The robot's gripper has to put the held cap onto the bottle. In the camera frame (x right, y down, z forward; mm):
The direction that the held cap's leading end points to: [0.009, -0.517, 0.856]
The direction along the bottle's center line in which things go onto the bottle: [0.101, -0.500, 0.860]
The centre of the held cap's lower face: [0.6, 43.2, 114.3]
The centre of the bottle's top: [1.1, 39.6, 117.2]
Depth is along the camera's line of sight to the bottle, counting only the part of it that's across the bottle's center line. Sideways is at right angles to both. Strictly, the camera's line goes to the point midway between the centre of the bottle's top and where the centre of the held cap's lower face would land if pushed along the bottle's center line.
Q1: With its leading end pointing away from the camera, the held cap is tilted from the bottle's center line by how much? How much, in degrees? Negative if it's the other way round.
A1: -1
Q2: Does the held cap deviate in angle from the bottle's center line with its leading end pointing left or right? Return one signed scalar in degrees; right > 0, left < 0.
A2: -5
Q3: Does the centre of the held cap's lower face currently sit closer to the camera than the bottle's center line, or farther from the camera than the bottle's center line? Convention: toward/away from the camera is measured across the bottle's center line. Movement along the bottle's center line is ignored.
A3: Farther
